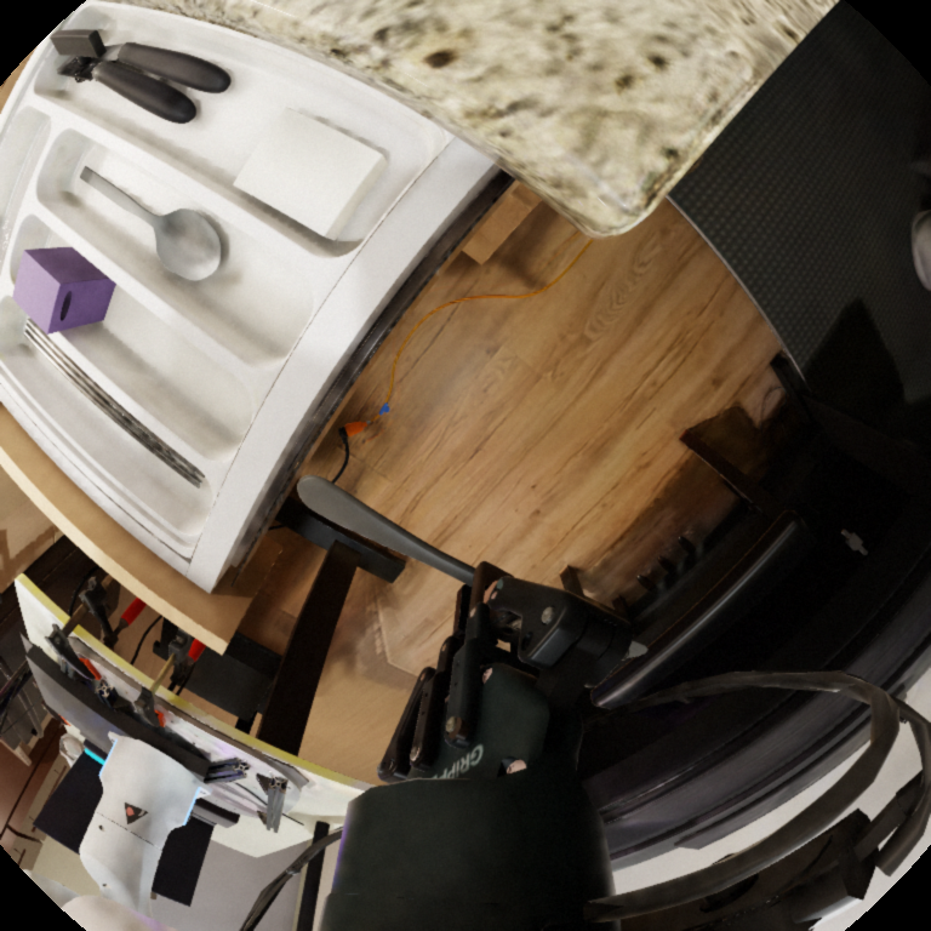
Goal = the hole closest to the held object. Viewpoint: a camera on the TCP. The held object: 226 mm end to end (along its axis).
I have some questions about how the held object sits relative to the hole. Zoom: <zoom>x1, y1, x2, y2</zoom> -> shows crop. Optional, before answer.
<zoom>0, 90, 490, 580</zoom>
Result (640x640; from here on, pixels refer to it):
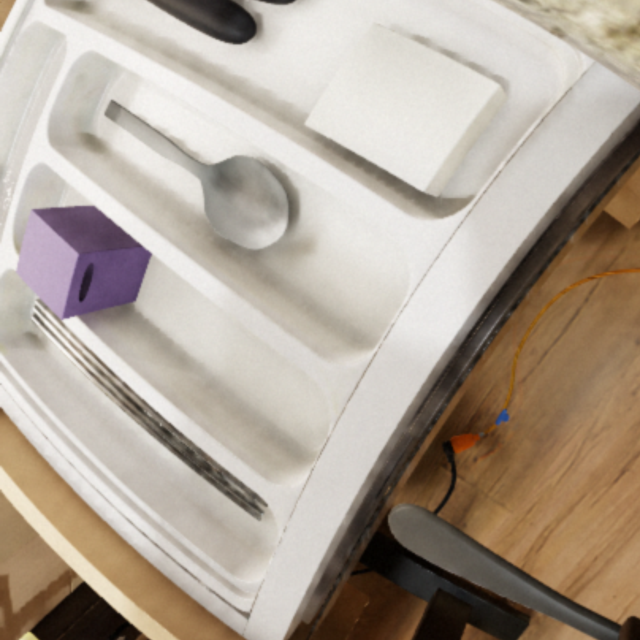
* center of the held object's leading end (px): (389, 512)
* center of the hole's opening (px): (86, 282)
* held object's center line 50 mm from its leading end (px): (503, 578)
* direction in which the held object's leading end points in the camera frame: [-0.86, -0.50, -0.14]
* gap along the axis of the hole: 195.9 mm
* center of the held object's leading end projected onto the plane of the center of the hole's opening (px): (77, 265)
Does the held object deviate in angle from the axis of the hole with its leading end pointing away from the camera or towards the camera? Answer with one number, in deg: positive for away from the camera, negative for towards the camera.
8
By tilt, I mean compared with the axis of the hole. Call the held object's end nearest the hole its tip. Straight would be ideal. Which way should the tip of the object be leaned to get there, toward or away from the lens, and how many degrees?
Toward the lens, 8°
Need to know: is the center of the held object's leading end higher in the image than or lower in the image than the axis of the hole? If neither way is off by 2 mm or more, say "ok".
higher
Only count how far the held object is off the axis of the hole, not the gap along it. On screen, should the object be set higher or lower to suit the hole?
lower
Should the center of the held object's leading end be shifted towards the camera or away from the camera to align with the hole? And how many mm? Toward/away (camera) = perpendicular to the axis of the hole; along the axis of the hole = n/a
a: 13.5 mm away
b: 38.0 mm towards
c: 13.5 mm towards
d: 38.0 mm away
a
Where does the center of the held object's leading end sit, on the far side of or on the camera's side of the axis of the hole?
camera's side
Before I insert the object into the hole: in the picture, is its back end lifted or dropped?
Lifted
